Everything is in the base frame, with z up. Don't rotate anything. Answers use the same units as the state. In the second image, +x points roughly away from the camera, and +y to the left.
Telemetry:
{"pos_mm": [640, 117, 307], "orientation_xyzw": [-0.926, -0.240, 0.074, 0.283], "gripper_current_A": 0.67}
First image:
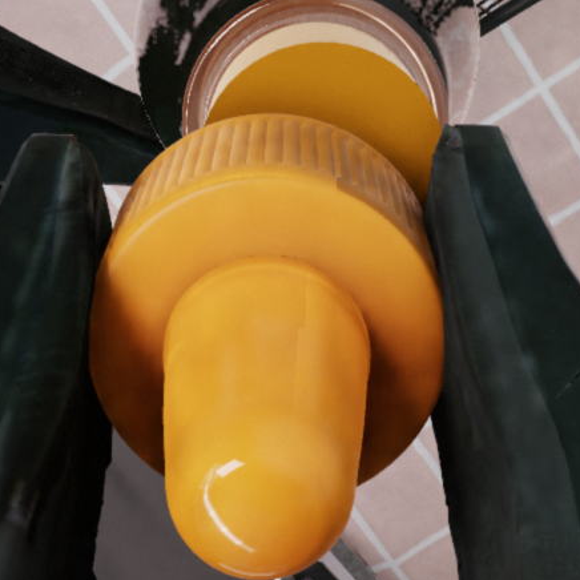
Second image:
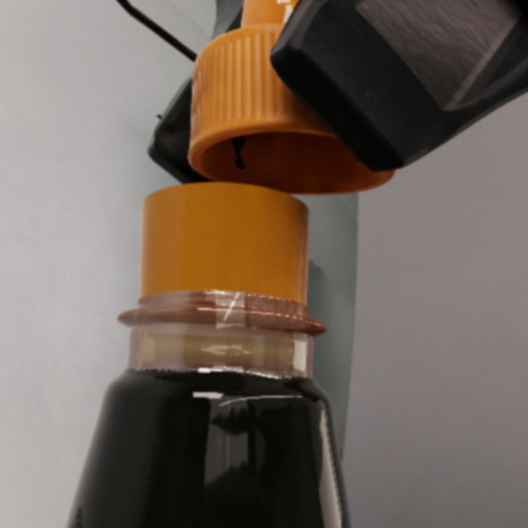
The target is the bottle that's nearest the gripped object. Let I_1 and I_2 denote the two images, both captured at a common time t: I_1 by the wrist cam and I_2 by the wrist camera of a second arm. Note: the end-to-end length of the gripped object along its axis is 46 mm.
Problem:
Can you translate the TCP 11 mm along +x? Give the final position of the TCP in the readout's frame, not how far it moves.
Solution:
[651, 117, 307]
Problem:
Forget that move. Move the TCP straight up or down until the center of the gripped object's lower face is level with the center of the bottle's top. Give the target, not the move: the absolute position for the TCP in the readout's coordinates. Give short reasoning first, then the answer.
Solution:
Now at [640, 117, 307]
Move by [0, 0, -8]
x: 640 + 0 = 640
y: 117 + 0 = 117
z: 307 - 8 = 299
So: [640, 117, 299]
